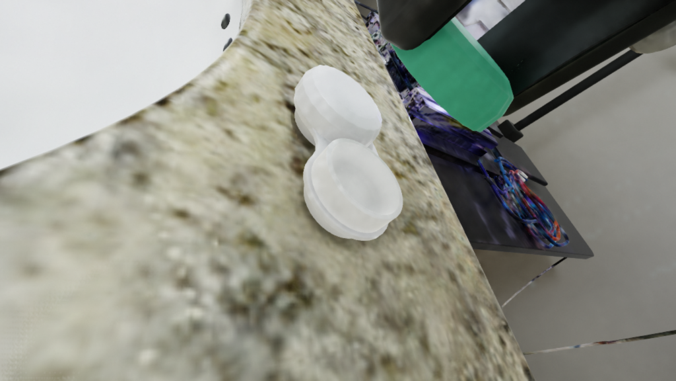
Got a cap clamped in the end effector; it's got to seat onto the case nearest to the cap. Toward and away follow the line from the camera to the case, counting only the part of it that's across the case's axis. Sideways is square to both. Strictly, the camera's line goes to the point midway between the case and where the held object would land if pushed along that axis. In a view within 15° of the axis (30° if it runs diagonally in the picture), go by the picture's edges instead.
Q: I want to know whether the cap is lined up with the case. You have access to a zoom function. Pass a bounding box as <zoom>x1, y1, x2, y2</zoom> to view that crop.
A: <zoom>210, 0, 540, 330</zoom>
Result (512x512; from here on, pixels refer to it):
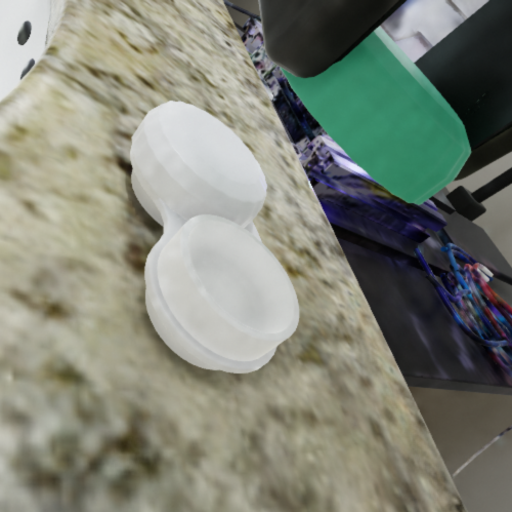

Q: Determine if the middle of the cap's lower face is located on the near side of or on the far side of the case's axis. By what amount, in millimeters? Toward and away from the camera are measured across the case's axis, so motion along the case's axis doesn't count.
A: Far side, 5.9 mm

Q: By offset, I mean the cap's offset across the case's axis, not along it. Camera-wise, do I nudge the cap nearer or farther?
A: nearer

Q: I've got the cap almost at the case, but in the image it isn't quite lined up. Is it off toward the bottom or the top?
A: top

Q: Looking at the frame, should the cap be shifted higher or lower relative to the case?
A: Lower

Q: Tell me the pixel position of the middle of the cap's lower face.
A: (351, 122)

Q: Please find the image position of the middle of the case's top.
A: (244, 273)

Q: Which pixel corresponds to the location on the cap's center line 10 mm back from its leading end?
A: (409, 67)

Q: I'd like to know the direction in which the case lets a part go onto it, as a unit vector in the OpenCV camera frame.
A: [-0.58, 0.55, 0.60]

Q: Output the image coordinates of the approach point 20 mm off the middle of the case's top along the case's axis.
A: (329, 196)

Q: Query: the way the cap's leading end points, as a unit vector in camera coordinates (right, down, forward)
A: [-0.60, 0.54, 0.59]

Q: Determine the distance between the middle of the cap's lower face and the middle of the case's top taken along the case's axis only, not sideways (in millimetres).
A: 28.0 mm

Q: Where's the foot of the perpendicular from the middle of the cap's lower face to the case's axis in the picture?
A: (372, 158)

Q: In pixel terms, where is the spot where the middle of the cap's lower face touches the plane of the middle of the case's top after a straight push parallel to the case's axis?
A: (233, 238)
